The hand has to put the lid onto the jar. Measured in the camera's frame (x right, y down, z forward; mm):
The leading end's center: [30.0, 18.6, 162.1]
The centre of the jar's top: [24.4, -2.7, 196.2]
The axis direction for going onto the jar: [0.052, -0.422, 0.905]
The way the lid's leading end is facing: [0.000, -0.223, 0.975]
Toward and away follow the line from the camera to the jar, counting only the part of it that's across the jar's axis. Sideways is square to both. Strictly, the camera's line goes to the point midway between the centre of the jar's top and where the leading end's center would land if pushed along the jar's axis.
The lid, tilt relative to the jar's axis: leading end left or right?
left
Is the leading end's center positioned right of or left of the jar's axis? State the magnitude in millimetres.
6 mm right
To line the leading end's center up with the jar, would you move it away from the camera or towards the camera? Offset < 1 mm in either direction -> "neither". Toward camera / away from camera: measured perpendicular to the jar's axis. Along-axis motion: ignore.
towards
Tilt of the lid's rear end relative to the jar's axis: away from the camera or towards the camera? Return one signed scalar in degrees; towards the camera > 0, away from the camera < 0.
11.2
